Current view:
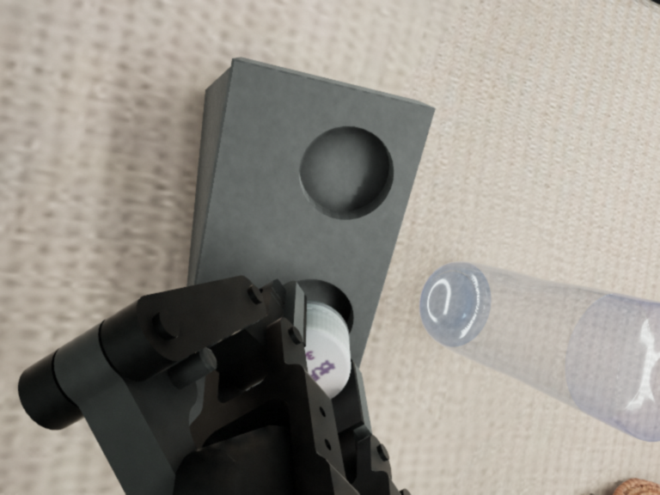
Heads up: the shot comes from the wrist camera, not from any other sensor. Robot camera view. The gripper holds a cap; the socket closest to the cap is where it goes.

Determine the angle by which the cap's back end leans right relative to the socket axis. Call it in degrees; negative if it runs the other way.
-1
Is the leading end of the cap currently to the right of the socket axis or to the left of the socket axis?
left
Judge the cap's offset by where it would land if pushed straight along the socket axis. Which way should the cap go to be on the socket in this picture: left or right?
right
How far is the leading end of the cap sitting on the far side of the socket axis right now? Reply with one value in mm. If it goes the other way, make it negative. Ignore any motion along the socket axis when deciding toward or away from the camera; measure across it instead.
-3
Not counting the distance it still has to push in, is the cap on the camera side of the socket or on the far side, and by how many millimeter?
On the camera side, 3 mm.
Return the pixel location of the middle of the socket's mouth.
(310, 319)
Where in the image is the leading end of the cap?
(305, 339)
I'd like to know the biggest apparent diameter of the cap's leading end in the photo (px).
87
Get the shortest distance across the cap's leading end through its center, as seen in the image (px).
76
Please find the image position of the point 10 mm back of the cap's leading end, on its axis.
(305, 353)
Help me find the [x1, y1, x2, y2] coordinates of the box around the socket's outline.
[266, 279, 353, 357]
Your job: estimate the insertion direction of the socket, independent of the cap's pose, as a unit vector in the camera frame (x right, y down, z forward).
[-0.05, -0.34, 0.94]
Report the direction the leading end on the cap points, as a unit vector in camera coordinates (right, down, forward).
[-0.04, -0.35, 0.94]
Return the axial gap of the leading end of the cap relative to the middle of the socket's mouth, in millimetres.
22
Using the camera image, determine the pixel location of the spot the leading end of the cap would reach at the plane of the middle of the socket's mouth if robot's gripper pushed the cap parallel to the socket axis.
(305, 311)
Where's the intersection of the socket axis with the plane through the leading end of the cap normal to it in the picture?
(311, 347)
